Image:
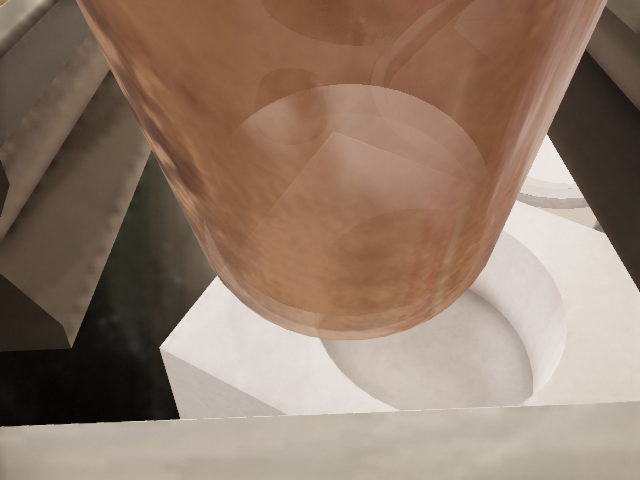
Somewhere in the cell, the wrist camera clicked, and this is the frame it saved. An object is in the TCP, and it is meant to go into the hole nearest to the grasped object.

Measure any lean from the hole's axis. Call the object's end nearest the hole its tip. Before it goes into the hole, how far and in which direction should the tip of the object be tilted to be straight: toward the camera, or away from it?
8° toward the camera
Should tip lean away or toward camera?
toward
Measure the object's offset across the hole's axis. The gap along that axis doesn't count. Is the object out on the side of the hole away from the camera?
No
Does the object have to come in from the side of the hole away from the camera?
No
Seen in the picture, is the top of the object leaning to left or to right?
left
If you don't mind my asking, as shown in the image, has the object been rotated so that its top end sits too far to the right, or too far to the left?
Its top end sits 2° too far to the left.
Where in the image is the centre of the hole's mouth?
(437, 301)
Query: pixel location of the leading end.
(347, 211)
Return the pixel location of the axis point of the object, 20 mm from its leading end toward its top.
(345, 135)
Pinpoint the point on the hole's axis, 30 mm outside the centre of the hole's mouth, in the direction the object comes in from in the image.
(462, 211)
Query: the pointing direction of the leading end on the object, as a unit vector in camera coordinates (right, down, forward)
[0.05, 0.54, 0.84]
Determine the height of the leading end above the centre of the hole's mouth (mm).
36.4
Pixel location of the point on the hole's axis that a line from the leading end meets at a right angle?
(469, 187)
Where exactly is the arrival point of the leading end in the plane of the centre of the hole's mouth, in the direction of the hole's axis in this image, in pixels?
(338, 323)
